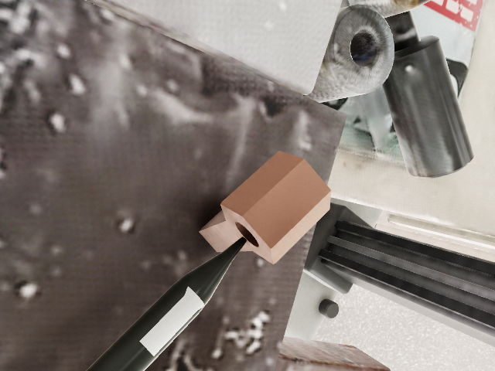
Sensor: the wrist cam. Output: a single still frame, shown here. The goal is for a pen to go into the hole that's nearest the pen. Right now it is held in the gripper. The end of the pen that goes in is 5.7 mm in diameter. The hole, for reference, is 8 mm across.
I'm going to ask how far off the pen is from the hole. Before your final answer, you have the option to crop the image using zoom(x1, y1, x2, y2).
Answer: zoom(130, 200, 280, 350)
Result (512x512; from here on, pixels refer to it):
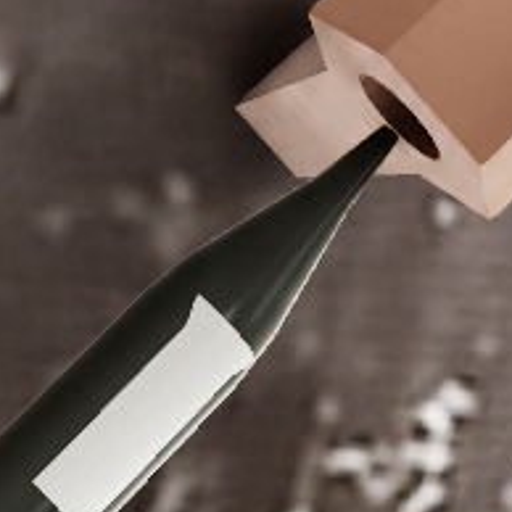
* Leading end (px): (390, 132)
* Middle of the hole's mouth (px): (399, 117)
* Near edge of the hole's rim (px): (408, 107)
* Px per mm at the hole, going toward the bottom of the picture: 14.4
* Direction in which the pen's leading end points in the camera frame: [0.67, -0.64, 0.37]
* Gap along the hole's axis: 0.8 mm
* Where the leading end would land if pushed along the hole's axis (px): (398, 125)
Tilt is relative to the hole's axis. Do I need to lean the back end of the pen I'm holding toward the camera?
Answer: No.
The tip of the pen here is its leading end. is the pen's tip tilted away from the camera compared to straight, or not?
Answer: yes
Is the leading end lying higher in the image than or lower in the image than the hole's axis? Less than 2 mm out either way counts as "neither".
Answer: neither
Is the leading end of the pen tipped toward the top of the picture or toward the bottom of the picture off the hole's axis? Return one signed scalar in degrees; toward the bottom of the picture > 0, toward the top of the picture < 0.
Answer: -2
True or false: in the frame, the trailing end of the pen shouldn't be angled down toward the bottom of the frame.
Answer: True
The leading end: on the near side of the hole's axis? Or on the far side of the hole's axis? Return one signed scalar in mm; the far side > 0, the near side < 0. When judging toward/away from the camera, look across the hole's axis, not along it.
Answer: 1.9
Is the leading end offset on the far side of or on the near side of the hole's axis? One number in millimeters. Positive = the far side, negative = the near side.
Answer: 1.9
